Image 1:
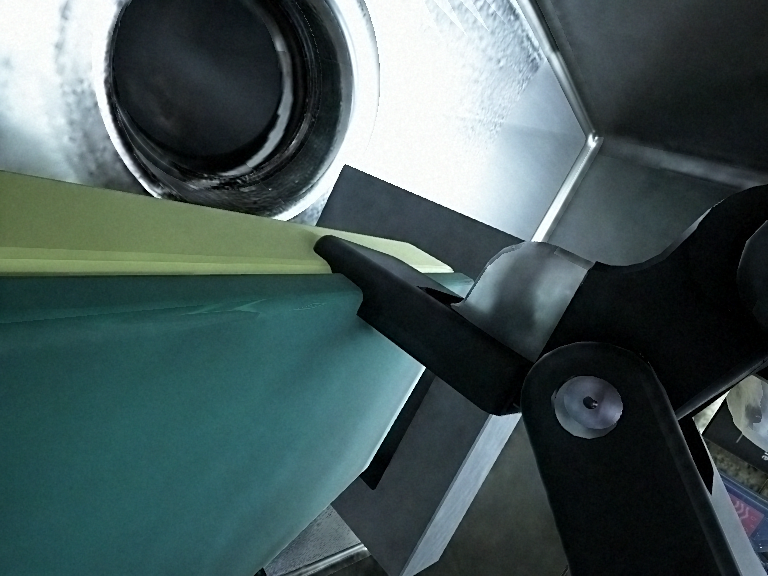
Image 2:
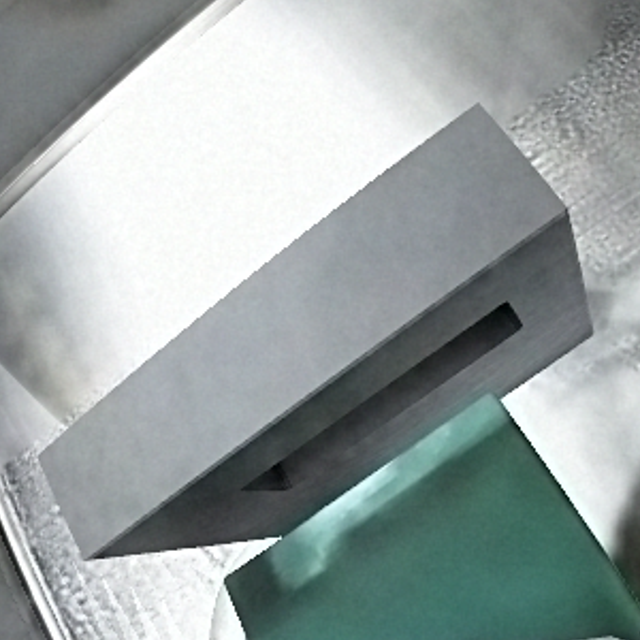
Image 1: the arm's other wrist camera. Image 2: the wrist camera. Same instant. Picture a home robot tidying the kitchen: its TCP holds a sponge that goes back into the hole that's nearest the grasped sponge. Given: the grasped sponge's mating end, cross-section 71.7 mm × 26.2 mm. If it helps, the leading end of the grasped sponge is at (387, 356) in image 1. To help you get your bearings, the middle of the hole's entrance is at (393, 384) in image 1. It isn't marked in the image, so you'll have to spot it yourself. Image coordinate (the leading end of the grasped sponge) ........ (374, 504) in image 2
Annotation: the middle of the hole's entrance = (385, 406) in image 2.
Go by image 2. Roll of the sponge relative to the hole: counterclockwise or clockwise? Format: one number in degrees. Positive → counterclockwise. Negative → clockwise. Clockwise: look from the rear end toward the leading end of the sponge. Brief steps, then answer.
Across its leading end, its midline runs from (251, 589) to (506, 409)
Matched to the hole, that would run from (256, 590) to (503, 406)
So it's rolled about 3° clockwise
Final answer: -3
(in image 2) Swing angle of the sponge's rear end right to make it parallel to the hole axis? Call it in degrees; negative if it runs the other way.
1
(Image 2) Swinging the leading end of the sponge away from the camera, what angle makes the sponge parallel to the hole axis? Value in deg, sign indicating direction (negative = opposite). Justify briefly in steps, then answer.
If it were straight, the sponge would be seen about 81° from end-on
It's seen about 62° from end-on
Its rear end leans 81 - 62 = 19° towards the camera, so its leading end points away from the camera
Final answer: -19
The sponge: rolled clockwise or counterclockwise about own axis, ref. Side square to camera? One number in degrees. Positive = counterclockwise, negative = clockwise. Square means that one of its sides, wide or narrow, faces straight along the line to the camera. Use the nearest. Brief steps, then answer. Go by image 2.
Across its leading end, its midline runs from (251, 589) to (506, 409)
Square to the camera, that would run from (234, 579) to (512, 427)
So it's rolled about 14° counterclockwise
Final answer: 14
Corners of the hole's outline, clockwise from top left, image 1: (411, 280), (468, 314), (373, 492), (329, 443)
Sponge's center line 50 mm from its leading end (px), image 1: (302, 396)
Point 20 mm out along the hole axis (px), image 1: (357, 384)
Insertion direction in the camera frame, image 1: [0.60, 0.17, 0.78]
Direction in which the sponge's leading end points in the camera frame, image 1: [0.38, -0.03, 0.93]
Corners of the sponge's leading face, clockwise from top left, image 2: (219, 577), (488, 385), (521, 431), (279, 599)
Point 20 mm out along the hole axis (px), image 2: (431, 480)
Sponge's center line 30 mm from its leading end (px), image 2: (435, 618)
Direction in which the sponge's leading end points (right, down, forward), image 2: [-0.38, -0.74, 0.55]
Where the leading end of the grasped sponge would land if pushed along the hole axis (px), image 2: (334, 437)
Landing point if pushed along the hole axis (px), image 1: (416, 359)
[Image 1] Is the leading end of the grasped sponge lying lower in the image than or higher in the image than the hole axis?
Higher
